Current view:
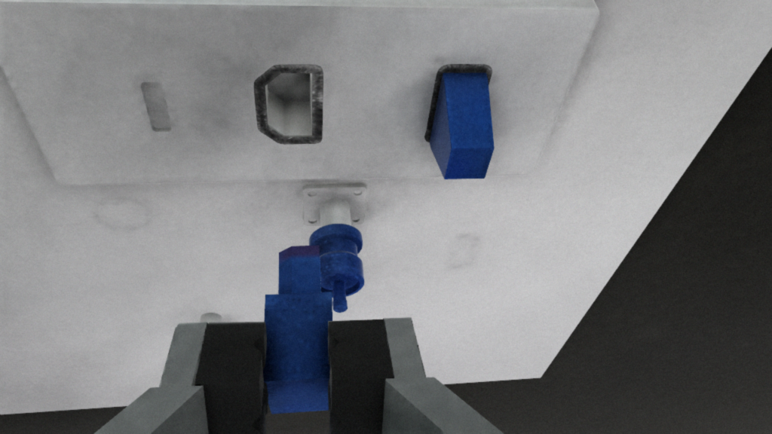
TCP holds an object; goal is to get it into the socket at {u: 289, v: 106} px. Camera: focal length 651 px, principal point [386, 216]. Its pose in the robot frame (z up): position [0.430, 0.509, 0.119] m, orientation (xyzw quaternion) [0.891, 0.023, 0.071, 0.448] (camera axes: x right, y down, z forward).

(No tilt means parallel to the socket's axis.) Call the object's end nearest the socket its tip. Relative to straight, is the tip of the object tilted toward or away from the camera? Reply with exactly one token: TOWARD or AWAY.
TOWARD
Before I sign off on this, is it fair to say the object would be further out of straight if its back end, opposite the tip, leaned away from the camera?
Yes
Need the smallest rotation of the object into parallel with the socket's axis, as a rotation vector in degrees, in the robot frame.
[-5, 1, 0]
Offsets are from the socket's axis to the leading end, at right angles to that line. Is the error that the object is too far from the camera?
Yes
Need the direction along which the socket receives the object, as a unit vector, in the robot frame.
[0.00, 0.00, -1.00]
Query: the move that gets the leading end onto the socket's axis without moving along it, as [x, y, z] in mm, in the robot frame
[-1.5, 15.5, 0.0]
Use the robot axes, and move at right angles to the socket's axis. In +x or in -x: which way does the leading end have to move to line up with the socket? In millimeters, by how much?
-x, 1.5 mm
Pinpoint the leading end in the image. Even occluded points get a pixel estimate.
[300, 265]
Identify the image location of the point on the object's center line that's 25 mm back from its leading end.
[303, 384]
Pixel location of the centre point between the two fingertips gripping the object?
[297, 345]
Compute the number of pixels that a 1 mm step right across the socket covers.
4.7
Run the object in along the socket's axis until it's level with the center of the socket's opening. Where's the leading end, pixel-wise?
[296, 155]
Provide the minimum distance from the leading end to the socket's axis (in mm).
15.6 mm
